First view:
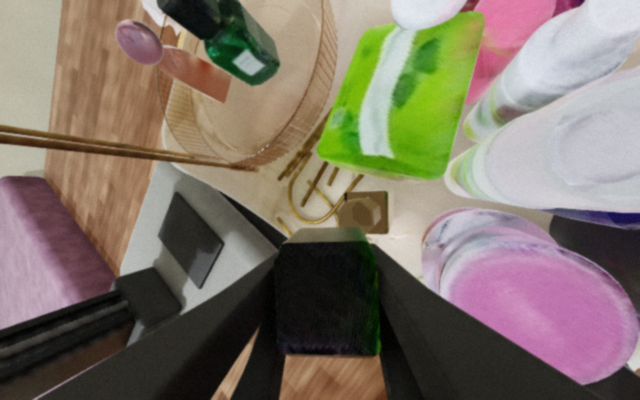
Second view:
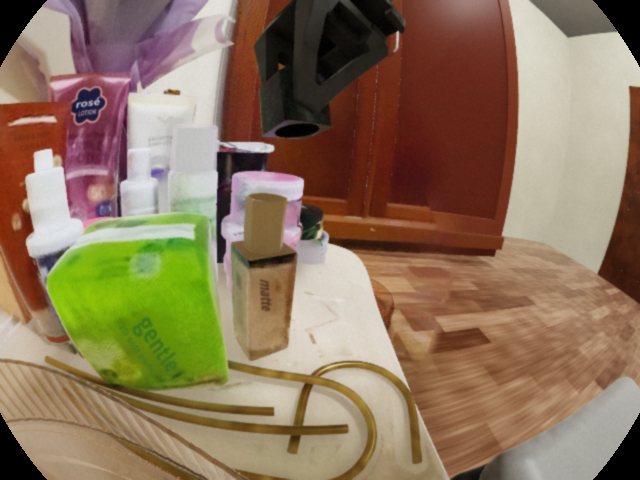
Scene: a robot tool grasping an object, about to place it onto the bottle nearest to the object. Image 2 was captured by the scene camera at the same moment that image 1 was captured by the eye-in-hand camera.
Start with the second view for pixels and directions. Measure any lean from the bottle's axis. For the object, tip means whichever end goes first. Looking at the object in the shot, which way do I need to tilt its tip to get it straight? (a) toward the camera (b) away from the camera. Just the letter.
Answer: b
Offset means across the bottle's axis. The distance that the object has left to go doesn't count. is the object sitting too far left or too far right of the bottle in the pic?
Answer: too far right
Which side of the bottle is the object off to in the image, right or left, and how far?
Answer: Right, 12.8 mm
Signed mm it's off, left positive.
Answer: -12.8 mm
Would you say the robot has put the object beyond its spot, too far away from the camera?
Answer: Yes
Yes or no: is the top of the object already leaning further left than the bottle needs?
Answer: yes
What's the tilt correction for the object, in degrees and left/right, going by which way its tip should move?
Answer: 12° left
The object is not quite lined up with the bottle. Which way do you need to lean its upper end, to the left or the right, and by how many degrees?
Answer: To the right, 12°
